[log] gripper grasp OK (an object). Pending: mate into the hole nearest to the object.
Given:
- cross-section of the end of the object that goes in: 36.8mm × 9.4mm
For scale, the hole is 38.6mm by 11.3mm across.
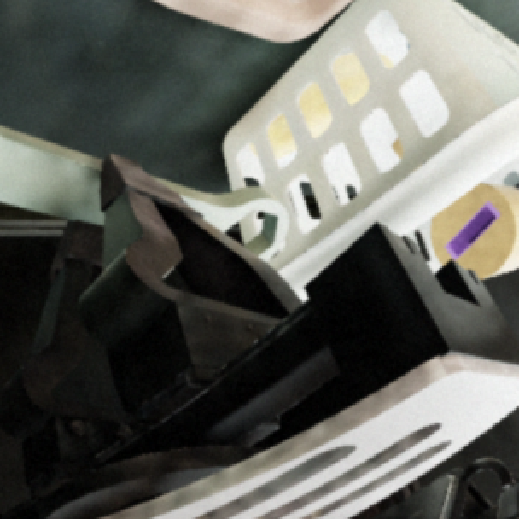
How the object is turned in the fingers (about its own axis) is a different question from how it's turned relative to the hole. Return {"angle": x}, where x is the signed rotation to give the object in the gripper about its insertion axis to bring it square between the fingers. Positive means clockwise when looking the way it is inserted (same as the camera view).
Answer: {"angle": 15}
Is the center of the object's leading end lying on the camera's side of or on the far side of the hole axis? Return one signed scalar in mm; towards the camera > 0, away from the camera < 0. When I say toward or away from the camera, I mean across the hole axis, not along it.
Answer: -4.6
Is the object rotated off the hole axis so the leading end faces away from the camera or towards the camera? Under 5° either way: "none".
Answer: none
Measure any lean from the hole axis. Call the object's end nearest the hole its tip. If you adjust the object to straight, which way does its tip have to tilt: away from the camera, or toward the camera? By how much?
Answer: Toward the camera, 3 degrees
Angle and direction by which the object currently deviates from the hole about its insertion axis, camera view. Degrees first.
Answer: 15° counterclockwise
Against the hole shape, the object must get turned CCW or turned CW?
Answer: CW
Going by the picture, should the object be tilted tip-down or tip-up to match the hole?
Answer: tip-up
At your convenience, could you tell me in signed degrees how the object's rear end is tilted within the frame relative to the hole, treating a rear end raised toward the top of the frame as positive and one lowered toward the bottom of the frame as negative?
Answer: +11°
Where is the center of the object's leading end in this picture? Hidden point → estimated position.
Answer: (273, 240)
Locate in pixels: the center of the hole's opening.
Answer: (471, 231)
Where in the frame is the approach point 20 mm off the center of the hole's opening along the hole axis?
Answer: (460, 232)
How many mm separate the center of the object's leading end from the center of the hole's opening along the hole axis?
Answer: Can't tell exactly at this size: about 157 to 198 mm. A closer look would settle it.
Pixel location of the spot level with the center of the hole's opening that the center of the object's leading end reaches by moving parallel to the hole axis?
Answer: (465, 230)
